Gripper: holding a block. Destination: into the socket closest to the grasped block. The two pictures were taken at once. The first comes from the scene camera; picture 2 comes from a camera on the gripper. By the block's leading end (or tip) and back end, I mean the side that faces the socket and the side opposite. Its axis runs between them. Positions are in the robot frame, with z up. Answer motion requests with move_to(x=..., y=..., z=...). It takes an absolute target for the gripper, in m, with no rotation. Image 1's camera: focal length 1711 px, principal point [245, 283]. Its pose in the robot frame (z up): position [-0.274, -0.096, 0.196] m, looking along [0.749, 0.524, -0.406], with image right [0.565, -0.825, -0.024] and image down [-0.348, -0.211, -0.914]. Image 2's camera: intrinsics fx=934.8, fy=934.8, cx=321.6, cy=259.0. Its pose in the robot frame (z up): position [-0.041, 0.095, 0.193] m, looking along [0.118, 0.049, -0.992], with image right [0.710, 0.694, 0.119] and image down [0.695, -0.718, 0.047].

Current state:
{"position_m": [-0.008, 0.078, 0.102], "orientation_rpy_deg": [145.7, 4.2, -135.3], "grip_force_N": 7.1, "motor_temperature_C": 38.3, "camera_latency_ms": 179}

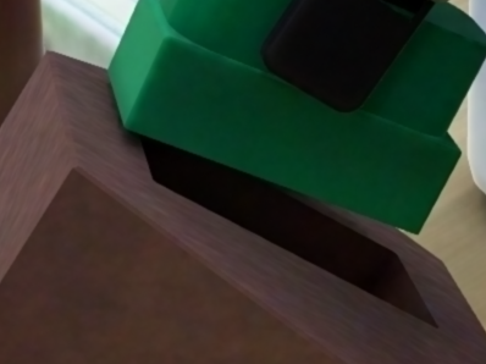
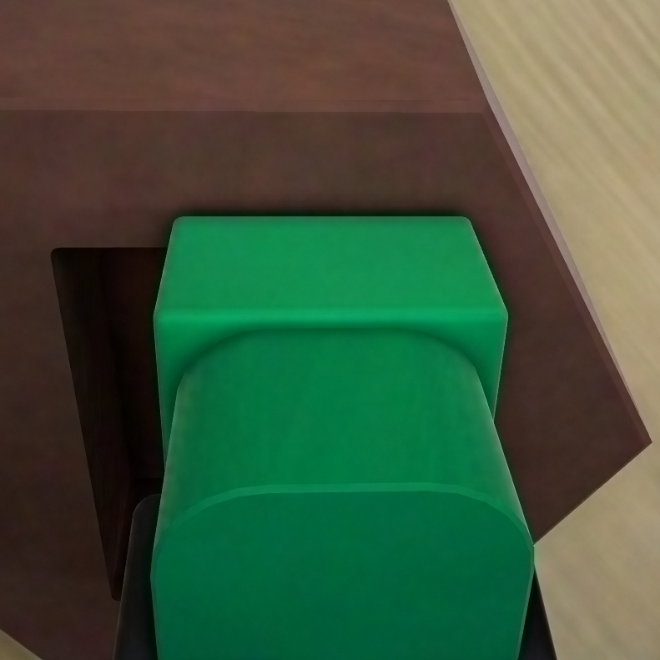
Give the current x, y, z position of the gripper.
[-0.008, 0.078, 0.102]
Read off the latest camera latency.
179 ms
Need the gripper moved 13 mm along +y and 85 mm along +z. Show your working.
Now at [-0.008, 0.078, 0.102]
Move by [0.000, 0.013, 0.085]
x: -0.008 + 0.000 = -0.008
y: 0.078 + 0.013 = 0.091
z: 0.102 + 0.085 = 0.187
Answer: move_to(x=-0.008, y=0.091, z=0.187)
